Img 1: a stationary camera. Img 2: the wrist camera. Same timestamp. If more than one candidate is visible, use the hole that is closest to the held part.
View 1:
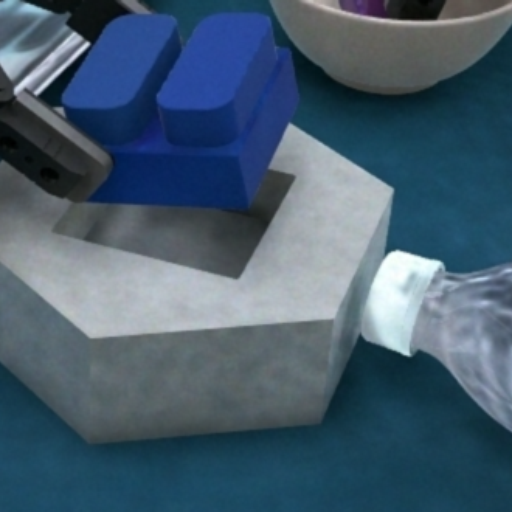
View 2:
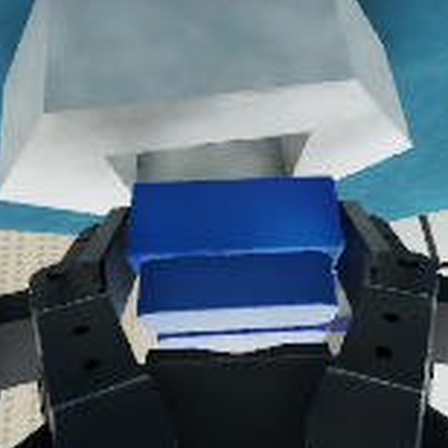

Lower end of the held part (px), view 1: [187, 152]
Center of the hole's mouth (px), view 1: [176, 203]
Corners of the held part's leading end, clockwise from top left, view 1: [132, 98], [300, 102], [249, 213], [70, 203]
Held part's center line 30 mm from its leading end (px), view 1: [170, 76]
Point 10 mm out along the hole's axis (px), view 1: [177, 178]
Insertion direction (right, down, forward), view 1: [-0.01, 0.79, 0.62]
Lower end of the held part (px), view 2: [236, 217]
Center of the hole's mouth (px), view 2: [212, 172]
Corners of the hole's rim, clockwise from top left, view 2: [102, 155], [312, 130], [289, 184], [138, 203]
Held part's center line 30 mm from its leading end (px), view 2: [238, 308]
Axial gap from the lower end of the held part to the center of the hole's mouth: 16.9 mm
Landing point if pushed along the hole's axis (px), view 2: [230, 171]
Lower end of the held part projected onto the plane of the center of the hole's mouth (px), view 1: [185, 193]
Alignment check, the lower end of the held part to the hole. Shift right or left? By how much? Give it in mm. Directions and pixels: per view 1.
Left, 2.8 mm
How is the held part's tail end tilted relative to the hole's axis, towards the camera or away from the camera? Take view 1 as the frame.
Towards
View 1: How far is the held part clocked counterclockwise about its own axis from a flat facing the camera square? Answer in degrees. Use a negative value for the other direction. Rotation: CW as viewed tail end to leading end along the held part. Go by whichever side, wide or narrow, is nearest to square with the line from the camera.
-26
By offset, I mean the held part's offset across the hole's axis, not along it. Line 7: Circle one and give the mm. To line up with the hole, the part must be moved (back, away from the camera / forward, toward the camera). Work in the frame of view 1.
Forward, toward the camera, 5.8 mm
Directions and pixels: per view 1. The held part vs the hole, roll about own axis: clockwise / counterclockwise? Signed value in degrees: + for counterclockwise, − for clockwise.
1
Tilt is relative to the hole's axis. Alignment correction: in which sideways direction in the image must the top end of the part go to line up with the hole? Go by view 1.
Right
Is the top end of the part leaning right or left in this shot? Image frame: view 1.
Left.
